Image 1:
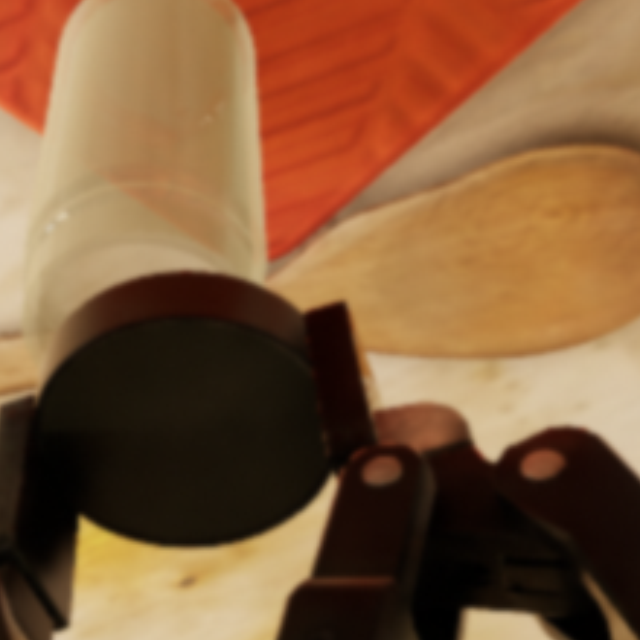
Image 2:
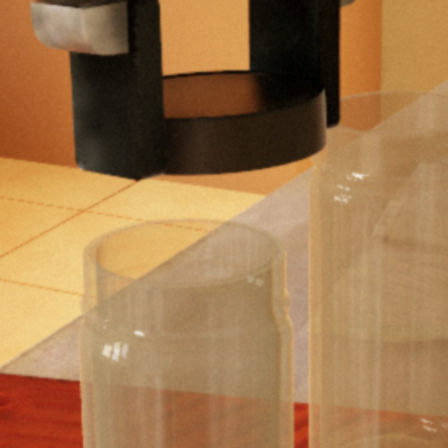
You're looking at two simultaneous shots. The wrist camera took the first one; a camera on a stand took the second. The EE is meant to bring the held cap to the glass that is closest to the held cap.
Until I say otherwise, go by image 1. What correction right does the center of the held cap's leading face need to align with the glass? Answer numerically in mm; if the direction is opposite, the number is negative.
-8
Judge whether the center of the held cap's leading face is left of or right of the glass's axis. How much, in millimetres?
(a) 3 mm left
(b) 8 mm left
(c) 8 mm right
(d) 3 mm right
c
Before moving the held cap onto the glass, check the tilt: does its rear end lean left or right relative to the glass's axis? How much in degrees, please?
Left, 0.2°
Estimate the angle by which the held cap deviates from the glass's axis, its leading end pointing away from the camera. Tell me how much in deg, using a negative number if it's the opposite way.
4.5
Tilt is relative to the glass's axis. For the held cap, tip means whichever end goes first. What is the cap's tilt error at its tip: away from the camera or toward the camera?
The tip is off by 4.5° away from the camera.
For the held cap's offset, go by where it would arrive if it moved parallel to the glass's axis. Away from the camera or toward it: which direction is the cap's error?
Toward the camera.
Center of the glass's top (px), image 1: (140, 329)
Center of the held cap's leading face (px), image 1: (185, 395)
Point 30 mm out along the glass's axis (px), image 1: (133, 445)
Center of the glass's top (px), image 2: (183, 251)
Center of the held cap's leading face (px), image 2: (210, 147)
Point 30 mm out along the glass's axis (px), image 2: (180, 119)
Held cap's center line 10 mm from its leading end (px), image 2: (208, 102)
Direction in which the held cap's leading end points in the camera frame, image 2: [0.08, 0.95, 0.29]
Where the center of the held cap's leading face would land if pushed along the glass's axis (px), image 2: (212, 239)
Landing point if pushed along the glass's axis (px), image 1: (186, 314)
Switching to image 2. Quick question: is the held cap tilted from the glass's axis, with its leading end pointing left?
No
